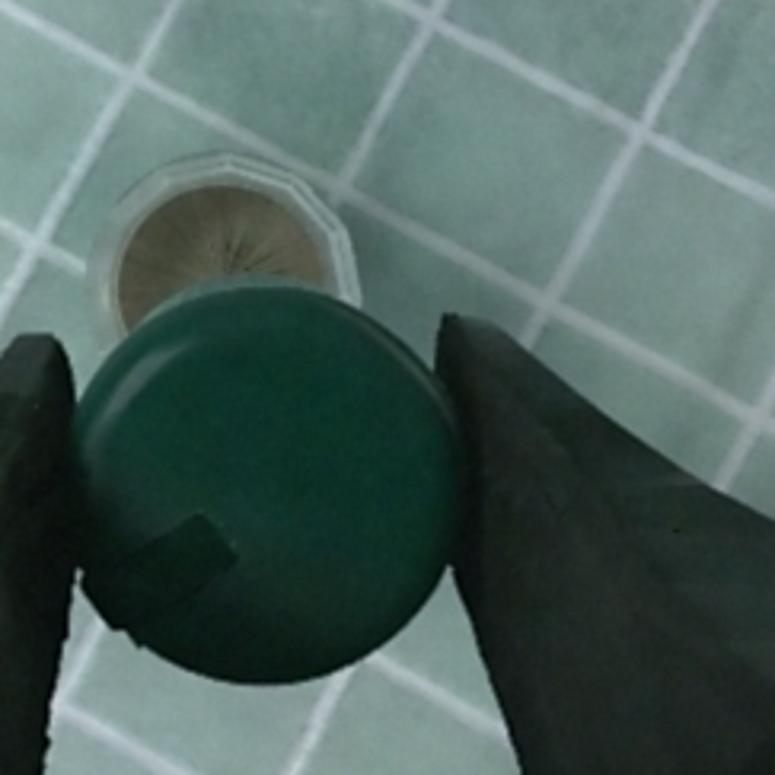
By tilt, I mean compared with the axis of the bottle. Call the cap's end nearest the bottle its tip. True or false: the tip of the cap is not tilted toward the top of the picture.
False
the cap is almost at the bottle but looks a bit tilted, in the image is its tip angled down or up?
its tip is angled up.
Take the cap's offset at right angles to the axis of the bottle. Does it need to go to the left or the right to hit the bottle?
left
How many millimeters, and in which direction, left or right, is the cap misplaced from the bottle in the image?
3.7 mm, right
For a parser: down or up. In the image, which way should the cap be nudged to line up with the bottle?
up
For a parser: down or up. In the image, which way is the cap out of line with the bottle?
down
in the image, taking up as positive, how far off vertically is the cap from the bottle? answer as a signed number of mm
-14.1 mm
